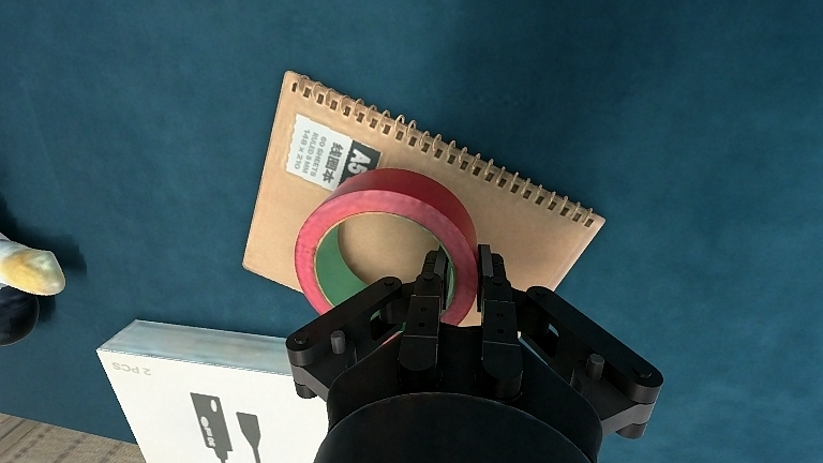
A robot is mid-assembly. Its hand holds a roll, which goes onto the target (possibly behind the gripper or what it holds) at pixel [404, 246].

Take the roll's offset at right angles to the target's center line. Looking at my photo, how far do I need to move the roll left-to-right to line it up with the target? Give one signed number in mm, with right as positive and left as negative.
+5.6 mm
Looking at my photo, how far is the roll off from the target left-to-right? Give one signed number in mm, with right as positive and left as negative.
-5.6 mm
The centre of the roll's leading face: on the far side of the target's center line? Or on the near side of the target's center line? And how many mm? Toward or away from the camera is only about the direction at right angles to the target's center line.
Near side, 5.4 mm
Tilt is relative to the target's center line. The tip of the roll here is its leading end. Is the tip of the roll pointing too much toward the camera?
Yes
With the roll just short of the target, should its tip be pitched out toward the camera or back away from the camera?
Back away from the camera
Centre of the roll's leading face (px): (395, 246)
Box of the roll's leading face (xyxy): [318, 167, 477, 309]
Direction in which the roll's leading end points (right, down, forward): [0.15, -0.46, 0.88]
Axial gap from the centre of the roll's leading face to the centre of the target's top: 13.5 mm
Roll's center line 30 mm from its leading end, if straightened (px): (386, 269)
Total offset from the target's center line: 7.8 mm
